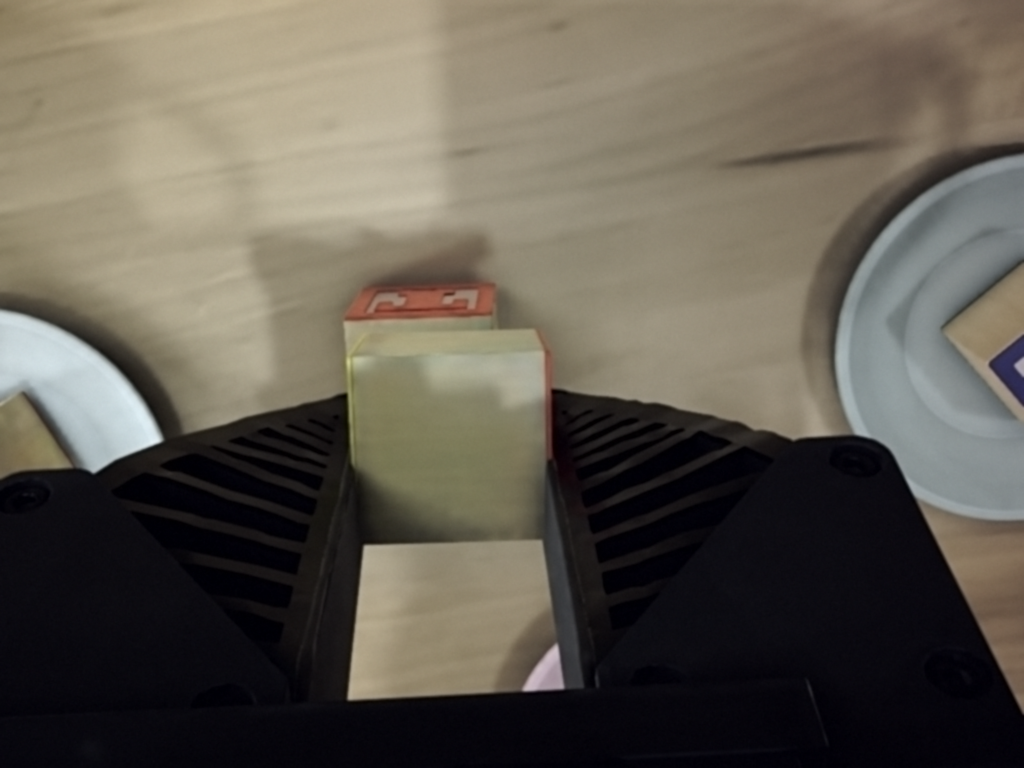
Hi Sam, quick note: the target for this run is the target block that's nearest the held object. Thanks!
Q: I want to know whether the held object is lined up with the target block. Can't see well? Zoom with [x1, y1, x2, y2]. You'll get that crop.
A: [240, 170, 610, 540]
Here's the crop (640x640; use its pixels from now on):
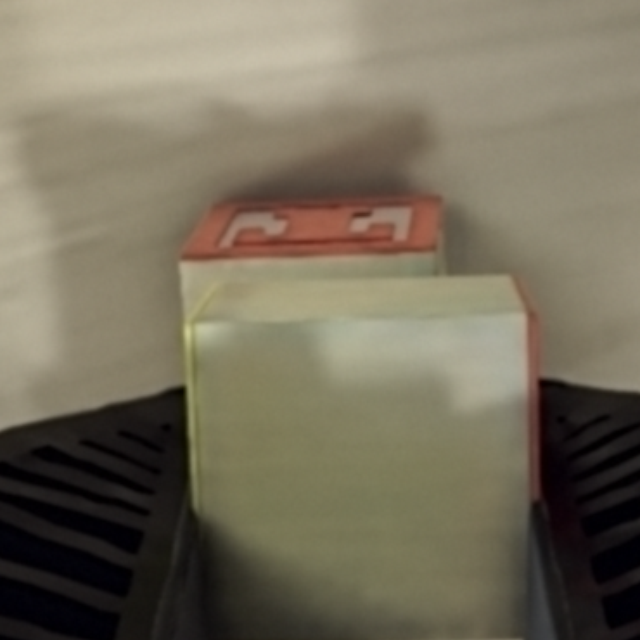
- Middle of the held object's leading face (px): (371,422)
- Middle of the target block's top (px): (315,378)
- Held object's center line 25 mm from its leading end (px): (366,474)
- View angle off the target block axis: 17°
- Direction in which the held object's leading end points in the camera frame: [-0.03, -0.16, 0.99]
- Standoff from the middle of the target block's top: 29.3 mm
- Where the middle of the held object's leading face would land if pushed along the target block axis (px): (386,345)
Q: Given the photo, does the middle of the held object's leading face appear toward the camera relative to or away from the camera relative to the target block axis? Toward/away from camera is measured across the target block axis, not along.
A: Toward
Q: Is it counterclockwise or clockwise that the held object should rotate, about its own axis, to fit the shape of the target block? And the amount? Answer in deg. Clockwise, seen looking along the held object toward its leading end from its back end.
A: Counterclockwise, 1°
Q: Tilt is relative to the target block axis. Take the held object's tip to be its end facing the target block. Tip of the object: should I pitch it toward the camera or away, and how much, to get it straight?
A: Toward, 7°
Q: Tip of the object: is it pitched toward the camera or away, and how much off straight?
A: Away, 7°
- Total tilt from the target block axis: 7°
